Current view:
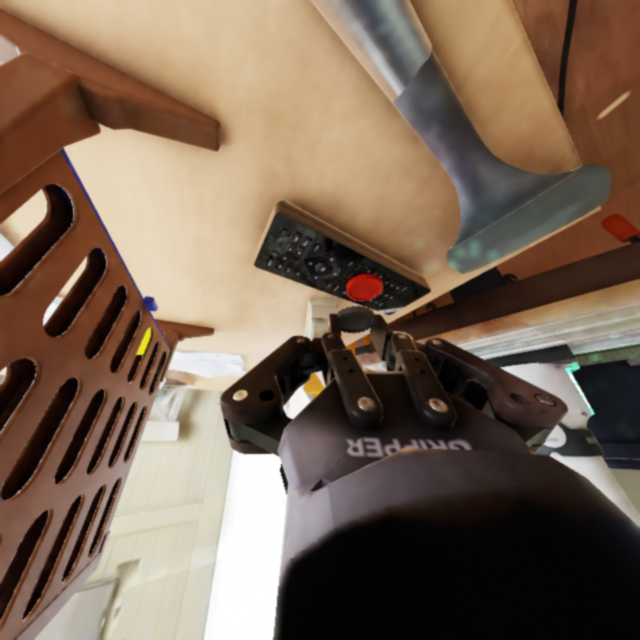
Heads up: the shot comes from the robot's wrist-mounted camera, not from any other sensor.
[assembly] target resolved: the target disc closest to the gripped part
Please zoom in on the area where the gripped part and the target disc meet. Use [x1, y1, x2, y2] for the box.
[270, 250, 400, 380]
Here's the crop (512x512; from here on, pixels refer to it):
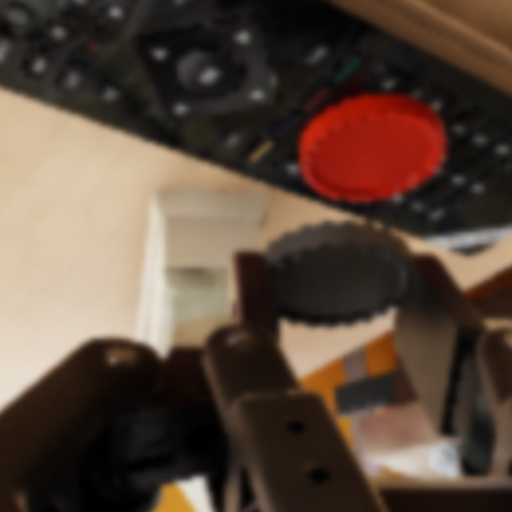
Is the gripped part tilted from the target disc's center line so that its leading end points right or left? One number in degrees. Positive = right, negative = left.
1
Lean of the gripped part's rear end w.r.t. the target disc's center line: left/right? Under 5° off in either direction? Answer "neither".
neither
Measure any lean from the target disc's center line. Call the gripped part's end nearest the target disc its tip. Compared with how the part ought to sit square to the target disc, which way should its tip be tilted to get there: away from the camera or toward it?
Toward it
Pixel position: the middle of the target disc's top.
x=373, y=161
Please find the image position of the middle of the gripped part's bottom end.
x=332, y=265
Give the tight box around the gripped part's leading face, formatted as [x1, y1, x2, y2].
[254, 217, 412, 305]
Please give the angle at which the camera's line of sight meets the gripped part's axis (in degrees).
56
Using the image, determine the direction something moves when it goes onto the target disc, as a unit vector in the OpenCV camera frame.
[-0.02, -0.87, 0.49]
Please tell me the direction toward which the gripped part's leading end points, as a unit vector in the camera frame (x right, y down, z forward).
[0.01, -0.84, 0.55]
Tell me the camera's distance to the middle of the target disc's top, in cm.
18.8 cm
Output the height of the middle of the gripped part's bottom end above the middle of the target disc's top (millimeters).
28.5
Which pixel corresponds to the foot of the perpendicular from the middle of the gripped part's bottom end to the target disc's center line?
x=390, y=268
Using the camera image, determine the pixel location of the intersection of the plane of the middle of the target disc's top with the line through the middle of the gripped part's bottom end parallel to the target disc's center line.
x=319, y=157
